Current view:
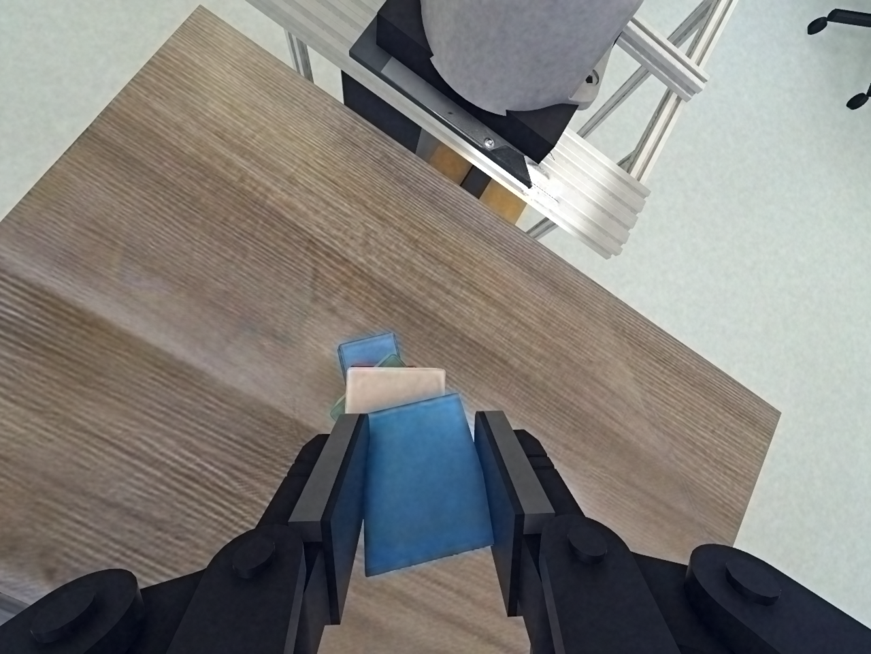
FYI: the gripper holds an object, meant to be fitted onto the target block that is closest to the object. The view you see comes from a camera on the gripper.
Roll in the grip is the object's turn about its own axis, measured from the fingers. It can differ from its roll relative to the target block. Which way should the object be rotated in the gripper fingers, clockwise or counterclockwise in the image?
Clockwise
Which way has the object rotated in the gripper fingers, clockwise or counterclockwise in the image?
Counterclockwise
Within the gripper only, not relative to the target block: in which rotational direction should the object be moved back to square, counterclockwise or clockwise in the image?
Clockwise
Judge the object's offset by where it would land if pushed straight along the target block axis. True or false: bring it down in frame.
False
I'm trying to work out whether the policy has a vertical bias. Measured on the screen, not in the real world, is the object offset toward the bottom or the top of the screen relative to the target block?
Bottom
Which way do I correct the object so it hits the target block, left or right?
left
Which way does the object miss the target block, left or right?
right
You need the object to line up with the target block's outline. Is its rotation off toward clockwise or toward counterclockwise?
It's off toward counterclockwise.
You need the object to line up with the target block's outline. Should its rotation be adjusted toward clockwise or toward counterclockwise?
It should be adjusted toward clockwise.
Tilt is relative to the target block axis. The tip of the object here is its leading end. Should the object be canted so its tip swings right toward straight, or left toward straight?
Left
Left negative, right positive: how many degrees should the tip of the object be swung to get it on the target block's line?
-9°
